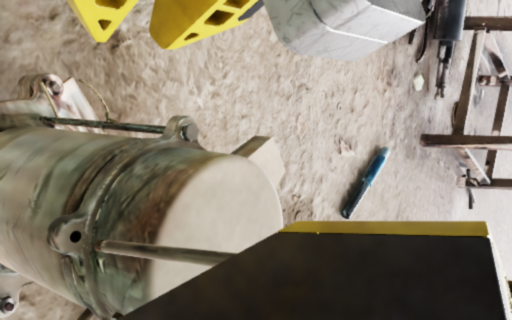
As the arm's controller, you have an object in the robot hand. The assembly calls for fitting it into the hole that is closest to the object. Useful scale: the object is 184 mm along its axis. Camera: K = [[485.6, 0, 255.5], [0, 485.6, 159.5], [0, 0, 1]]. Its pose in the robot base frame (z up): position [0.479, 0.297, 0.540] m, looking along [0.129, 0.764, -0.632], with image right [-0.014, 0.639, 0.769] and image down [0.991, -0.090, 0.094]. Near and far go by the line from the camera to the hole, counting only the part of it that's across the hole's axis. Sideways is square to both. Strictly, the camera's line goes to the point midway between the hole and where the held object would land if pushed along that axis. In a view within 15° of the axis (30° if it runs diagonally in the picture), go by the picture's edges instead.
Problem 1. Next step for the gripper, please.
Tilt the object's back end 6° down in the image and 11° away from the camera, pivoting on its leading end. Move the object 1.8 mm away from the camera. Then guide it straight in.
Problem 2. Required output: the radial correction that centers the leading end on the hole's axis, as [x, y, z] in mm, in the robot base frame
[0.8, 1.6, 0.0]
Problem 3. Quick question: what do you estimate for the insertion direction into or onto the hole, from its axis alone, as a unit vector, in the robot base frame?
[0.00, 0.00, -1.00]
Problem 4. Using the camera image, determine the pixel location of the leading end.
x=98, y=245
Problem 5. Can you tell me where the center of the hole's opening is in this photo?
x=75, y=236
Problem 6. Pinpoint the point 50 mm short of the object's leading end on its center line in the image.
x=158, y=252
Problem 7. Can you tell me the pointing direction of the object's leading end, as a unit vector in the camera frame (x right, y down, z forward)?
[-0.68, 0.07, 0.73]
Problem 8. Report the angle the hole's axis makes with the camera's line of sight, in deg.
33°
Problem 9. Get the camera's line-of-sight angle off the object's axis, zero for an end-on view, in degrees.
26°
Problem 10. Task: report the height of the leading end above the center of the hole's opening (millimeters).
21.9 mm
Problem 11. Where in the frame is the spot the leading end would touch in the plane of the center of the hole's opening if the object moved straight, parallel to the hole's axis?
x=72, y=235
